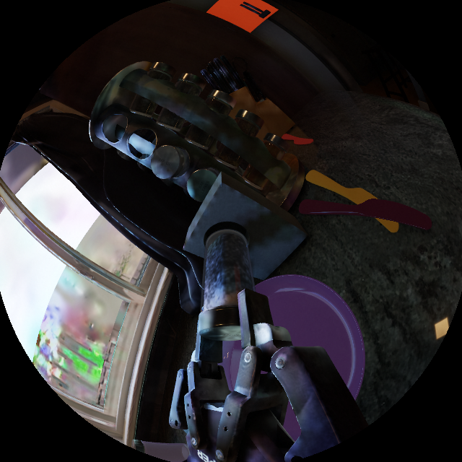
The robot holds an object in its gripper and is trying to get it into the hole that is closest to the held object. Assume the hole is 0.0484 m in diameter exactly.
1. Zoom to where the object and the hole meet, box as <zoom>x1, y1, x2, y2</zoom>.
<zoom>140, 190, 320, 370</zoom>
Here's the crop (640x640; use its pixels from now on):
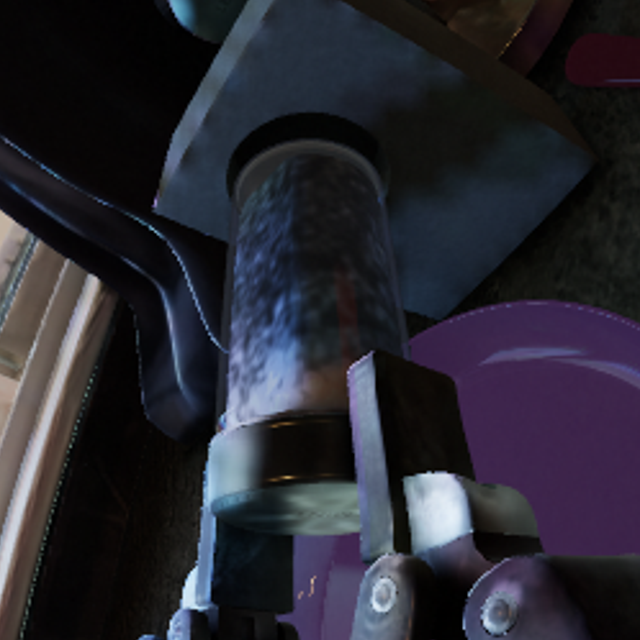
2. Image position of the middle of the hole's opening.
x=308, y=183
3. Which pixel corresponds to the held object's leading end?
x=308, y=191
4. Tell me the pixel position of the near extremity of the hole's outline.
x=303, y=112
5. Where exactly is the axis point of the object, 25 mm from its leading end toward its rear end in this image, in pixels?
x=310, y=258
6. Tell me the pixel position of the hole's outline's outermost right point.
x=390, y=177
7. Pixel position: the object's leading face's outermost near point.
x=303, y=135
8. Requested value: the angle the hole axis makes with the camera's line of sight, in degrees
37.2
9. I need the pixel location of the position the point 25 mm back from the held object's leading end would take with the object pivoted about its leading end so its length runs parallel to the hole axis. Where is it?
x=312, y=251
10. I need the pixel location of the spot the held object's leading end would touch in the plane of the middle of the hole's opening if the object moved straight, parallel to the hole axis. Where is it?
x=307, y=182
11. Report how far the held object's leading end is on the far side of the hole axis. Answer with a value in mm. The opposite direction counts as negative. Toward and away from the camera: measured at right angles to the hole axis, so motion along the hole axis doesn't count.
-0.1
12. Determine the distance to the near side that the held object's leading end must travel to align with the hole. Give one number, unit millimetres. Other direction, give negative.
-0.1
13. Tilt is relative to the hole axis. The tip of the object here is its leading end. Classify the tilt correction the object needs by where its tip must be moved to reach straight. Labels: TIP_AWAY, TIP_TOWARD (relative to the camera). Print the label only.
TIP_AWAY
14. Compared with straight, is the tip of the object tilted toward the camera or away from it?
The tip is tilted 5.9° toward the camera.
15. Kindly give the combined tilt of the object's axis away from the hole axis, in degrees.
6.0
